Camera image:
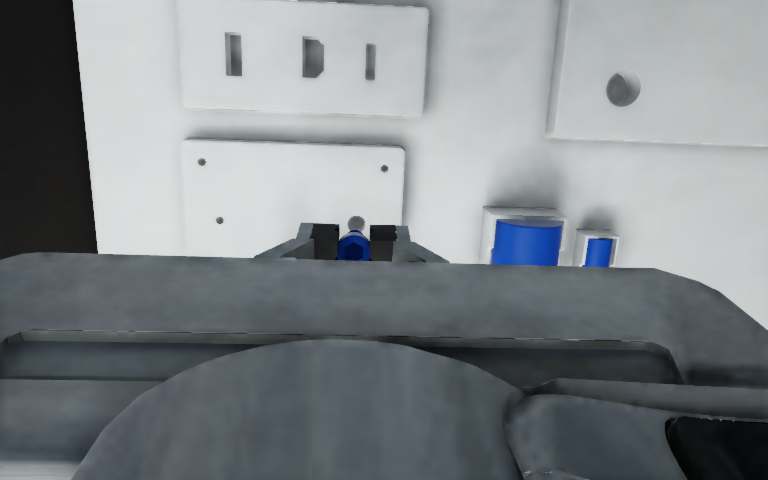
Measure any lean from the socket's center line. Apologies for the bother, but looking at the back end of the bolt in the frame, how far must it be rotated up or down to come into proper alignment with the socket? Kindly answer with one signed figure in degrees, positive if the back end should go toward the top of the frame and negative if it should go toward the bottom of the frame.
-4°
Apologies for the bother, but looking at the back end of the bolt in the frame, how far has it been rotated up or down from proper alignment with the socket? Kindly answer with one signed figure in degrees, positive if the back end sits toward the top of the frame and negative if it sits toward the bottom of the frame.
+4°
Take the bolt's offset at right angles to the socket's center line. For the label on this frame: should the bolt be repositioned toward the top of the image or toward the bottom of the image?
Bottom
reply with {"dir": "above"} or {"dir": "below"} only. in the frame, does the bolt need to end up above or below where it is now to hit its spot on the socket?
{"dir": "below"}
